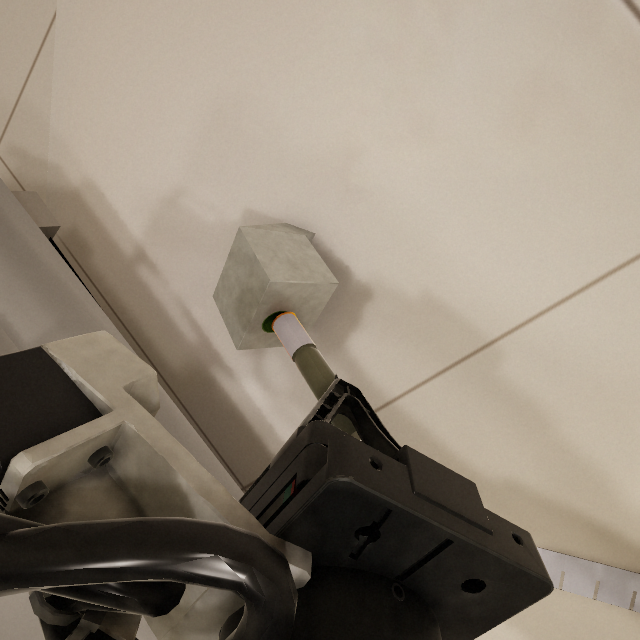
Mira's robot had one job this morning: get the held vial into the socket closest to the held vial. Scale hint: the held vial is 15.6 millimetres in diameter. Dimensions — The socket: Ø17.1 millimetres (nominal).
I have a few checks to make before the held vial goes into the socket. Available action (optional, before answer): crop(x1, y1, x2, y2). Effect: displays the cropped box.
crop(230, 280, 370, 420)
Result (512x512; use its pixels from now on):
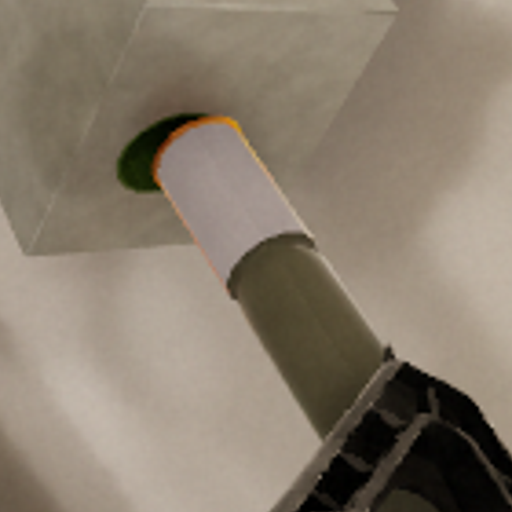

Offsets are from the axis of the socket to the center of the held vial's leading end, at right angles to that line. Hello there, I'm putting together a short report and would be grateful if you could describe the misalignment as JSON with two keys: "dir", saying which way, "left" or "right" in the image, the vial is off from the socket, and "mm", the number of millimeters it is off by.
{"dir": "right", "mm": 4}

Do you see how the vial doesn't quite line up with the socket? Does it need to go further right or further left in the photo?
It needs to go further left.

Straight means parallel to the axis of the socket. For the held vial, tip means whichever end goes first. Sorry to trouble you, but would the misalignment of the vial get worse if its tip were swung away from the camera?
Yes

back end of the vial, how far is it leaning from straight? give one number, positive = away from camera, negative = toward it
-4.0°

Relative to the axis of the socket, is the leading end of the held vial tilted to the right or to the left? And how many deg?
3.0 degrees left
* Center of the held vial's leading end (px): [197, 154]
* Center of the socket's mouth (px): [170, 153]
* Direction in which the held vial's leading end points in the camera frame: [-0.48, -0.65, 0.59]
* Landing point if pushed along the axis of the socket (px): [188, 136]
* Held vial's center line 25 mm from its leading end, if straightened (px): [265, 274]
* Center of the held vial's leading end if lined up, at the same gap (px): [180, 170]
